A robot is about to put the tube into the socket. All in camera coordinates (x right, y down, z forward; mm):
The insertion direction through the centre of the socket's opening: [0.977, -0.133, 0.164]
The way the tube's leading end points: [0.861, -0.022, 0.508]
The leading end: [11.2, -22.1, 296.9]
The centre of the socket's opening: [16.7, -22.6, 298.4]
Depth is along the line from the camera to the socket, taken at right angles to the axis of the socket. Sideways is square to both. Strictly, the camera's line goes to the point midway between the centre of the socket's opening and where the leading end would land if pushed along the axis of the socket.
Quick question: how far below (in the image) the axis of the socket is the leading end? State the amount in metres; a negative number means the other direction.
-0.0003
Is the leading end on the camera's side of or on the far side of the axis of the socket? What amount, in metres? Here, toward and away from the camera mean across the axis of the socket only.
0.0005 m to the camera's side
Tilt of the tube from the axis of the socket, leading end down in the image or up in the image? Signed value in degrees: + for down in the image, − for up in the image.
+6.9
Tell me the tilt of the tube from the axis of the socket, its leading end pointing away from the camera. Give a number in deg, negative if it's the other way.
+20.8
